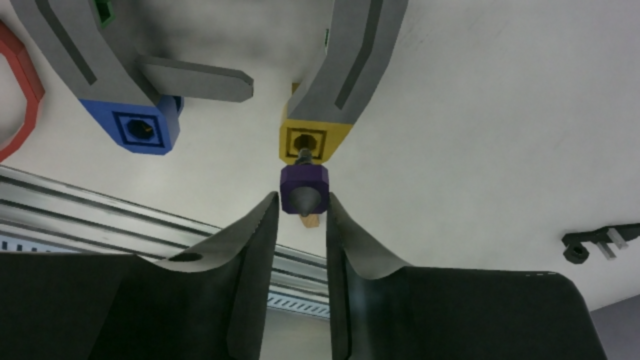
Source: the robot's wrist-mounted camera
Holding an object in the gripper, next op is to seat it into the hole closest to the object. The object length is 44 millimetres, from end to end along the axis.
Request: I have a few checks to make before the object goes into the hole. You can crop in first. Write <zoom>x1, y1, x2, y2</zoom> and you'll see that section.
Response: <zoom>270, 110, 370, 210</zoom>
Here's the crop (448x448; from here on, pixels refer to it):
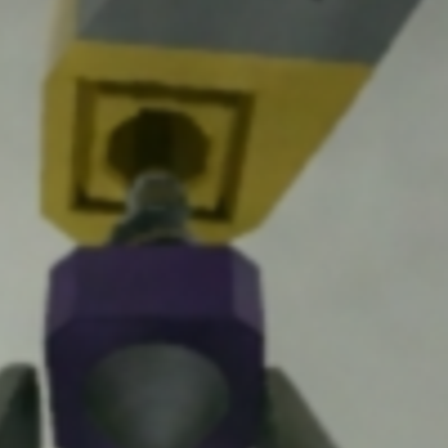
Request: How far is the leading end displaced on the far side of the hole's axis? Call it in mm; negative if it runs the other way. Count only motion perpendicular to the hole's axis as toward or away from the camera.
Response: 0
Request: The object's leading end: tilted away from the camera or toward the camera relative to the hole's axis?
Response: Away
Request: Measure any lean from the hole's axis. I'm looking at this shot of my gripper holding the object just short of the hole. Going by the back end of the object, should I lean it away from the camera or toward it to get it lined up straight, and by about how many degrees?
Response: Away from the camera, 4°
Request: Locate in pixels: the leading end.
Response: x=156, y=184
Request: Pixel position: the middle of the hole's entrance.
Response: x=158, y=155
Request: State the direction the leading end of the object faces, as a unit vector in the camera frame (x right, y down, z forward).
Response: [-0.03, -0.67, 0.74]
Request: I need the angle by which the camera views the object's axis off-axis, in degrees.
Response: 37 deg
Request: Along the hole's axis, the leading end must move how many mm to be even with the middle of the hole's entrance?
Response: 5 mm
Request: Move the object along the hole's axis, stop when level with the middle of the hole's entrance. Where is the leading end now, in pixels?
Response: x=155, y=156
